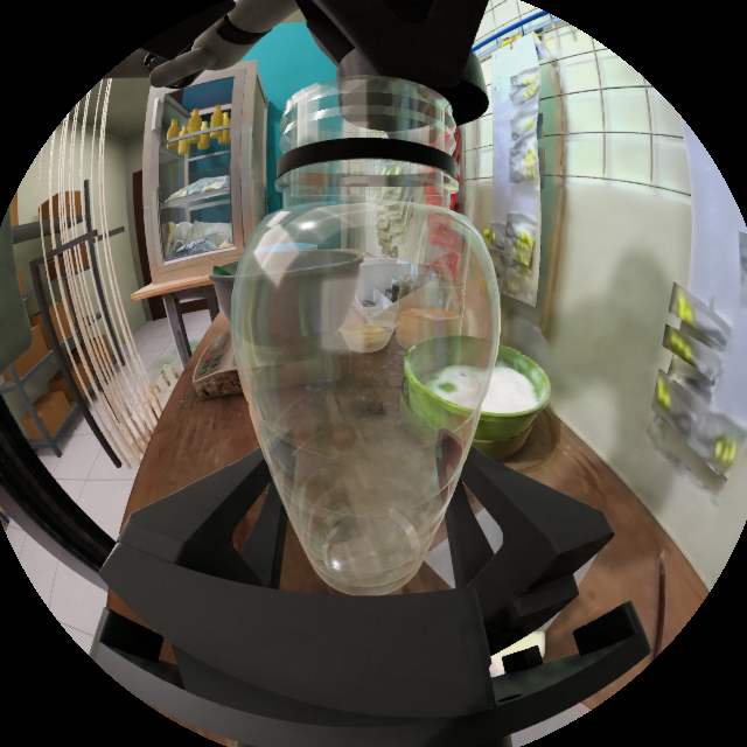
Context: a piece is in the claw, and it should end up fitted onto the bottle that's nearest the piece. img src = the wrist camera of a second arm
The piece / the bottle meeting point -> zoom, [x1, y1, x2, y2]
[210, 0, 620, 410]
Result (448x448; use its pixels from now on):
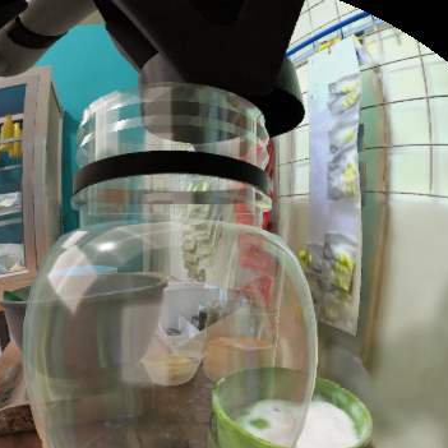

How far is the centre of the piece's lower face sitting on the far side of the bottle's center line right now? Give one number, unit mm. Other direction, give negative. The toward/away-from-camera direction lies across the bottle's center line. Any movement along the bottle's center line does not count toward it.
11.3

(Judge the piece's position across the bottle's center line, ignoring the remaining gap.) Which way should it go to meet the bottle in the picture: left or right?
Left

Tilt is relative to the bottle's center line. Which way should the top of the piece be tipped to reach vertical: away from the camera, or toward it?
toward

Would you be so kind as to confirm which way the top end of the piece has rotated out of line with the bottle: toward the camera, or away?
Away

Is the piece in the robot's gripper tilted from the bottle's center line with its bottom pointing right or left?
Right

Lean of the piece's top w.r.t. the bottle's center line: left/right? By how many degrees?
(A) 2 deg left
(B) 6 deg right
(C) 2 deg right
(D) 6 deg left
D

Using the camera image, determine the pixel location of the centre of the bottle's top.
(172, 121)

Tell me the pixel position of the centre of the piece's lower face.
(223, 117)

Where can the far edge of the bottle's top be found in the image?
(178, 146)

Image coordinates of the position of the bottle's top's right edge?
(263, 127)

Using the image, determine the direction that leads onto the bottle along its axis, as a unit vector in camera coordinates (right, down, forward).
[-0.01, 0.85, 0.52]

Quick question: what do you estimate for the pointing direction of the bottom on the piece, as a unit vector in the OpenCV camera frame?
[0.09, 0.88, 0.46]

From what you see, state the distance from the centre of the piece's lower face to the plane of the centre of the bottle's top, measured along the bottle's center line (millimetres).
6.2
